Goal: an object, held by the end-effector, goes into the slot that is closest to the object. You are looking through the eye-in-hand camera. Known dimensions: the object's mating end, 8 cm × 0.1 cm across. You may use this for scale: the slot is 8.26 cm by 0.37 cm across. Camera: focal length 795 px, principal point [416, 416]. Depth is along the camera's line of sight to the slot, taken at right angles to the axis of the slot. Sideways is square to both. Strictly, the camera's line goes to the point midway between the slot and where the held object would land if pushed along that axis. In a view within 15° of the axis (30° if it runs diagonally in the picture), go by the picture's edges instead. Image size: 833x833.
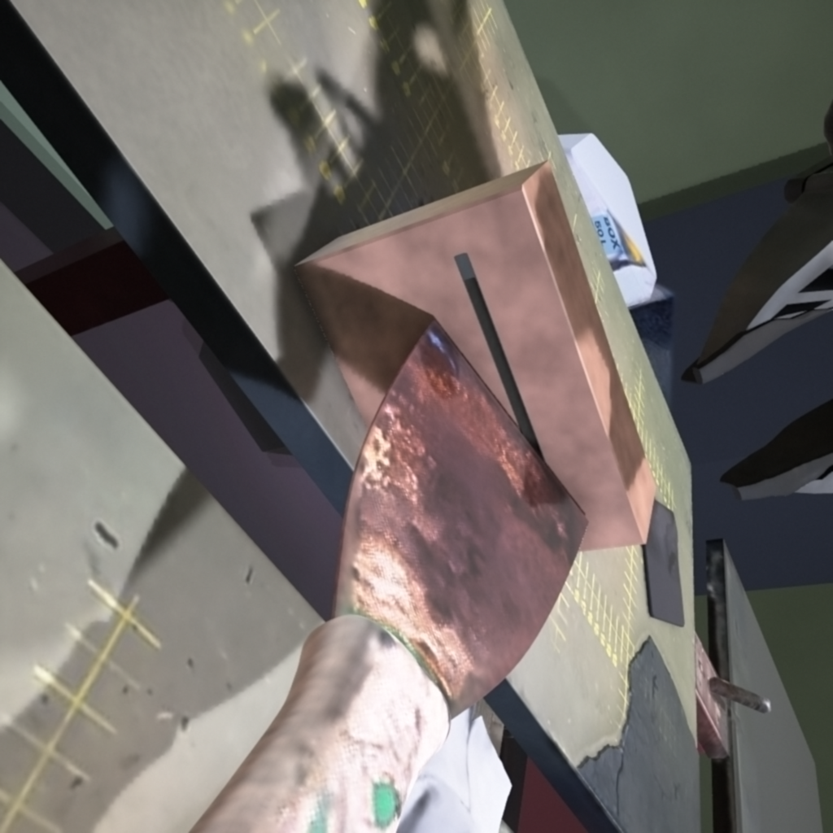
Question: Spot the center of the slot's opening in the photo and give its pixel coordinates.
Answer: [517, 403]

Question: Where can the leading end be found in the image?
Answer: [513, 424]

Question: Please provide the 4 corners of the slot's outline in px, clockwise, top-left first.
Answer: [463, 280], [475, 276], [565, 515], [554, 516]

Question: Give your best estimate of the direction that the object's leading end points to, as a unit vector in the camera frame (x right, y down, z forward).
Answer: [0.34, -0.46, 0.82]

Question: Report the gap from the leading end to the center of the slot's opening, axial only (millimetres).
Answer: 2.3 mm

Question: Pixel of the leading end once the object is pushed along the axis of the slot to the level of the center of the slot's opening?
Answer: [515, 420]

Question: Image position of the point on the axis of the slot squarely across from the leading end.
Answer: [515, 407]

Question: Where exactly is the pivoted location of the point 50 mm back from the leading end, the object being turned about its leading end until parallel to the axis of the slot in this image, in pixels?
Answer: [465, 515]

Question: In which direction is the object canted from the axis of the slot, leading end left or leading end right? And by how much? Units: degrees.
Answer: Left, 0.2°

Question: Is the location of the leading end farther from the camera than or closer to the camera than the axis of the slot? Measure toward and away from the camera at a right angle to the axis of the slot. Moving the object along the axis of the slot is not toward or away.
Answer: Farther

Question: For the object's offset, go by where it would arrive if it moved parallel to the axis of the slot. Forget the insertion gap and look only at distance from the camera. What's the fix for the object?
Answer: Move it toward the camera.

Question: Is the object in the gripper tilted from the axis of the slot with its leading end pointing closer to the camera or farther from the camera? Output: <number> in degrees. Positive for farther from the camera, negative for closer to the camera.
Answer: 0.2

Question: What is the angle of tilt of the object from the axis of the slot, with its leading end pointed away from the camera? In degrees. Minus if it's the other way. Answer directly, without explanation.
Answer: 0.2

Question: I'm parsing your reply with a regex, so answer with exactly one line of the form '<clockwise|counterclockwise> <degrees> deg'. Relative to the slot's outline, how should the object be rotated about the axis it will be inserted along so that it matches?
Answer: clockwise 17.2 deg

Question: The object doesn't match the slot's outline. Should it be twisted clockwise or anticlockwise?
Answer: clockwise
